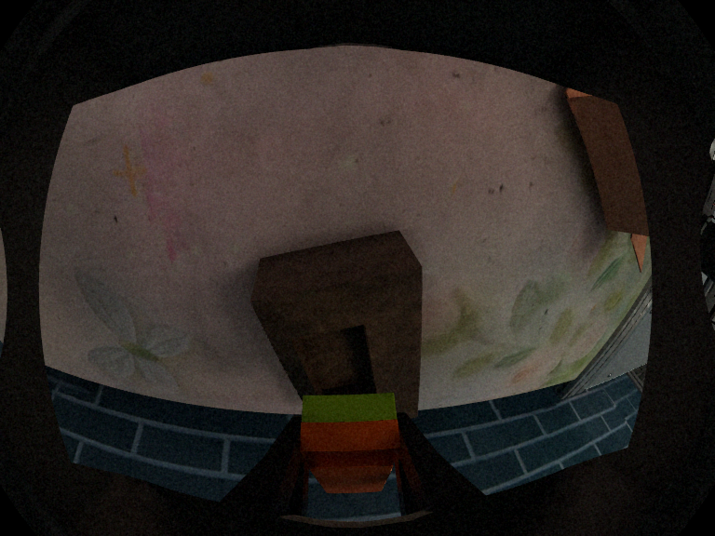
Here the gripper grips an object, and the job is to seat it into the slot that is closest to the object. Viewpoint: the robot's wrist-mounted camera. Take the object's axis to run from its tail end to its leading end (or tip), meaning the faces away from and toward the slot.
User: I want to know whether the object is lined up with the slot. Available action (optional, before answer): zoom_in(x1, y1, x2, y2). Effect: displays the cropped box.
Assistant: zoom_in(180, 250, 440, 510)
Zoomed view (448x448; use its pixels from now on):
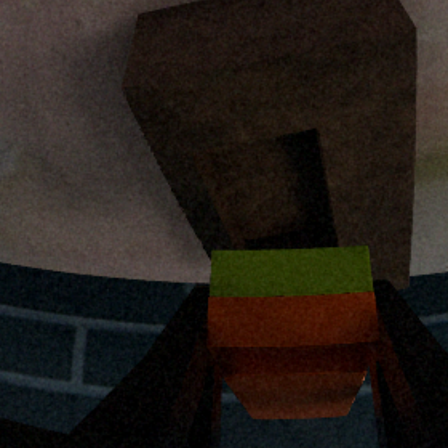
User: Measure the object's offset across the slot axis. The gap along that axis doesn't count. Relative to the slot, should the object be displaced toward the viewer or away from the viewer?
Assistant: Away from the viewer
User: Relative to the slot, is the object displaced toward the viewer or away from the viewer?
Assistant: Toward the viewer
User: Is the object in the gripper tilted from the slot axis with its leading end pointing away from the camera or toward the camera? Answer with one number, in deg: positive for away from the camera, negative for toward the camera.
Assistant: -4
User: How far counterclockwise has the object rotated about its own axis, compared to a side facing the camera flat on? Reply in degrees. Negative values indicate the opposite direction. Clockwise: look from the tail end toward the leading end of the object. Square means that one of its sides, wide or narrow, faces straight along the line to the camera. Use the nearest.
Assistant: 1
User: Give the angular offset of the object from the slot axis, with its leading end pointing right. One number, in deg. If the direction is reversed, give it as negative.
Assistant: 7
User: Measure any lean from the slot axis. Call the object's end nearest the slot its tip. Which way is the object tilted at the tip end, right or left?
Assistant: Right
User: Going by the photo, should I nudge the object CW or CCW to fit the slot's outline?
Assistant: Nudge it 7° CCW.
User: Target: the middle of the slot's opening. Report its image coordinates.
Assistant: (277,215)
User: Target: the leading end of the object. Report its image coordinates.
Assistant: (293,305)
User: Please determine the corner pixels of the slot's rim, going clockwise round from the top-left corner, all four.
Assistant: (190,152), (318,127), (340,257), (248,275)
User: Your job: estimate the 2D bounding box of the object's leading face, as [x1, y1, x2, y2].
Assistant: [211, 244, 368, 342]
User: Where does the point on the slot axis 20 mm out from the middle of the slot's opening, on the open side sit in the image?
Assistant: (286,276)
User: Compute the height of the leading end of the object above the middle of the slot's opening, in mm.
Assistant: 29.7
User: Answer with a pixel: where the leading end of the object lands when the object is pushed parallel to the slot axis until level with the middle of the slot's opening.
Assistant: (279,211)
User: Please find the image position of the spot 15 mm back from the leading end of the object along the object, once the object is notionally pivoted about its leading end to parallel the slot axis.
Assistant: (303,361)
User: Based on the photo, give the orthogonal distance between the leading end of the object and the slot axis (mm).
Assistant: 1.7
